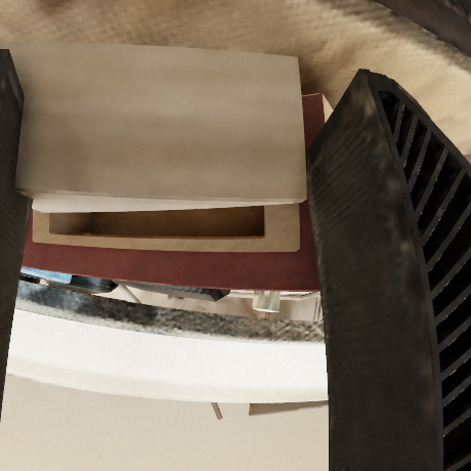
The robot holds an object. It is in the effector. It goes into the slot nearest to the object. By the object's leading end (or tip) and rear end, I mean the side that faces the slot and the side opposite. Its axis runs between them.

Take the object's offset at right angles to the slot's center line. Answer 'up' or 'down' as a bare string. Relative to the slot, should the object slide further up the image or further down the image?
down

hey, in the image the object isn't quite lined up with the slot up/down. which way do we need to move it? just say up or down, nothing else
down

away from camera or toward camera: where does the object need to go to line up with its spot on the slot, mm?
away from camera, 18.3 mm

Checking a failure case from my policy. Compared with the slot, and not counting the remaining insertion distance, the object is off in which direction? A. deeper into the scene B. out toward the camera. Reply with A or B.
B

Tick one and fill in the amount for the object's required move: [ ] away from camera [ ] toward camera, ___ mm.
Away from camera, 18.3 mm

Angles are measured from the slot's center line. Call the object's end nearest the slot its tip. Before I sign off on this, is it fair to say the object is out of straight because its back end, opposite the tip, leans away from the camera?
Yes

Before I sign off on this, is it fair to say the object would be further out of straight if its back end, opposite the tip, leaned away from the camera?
Yes
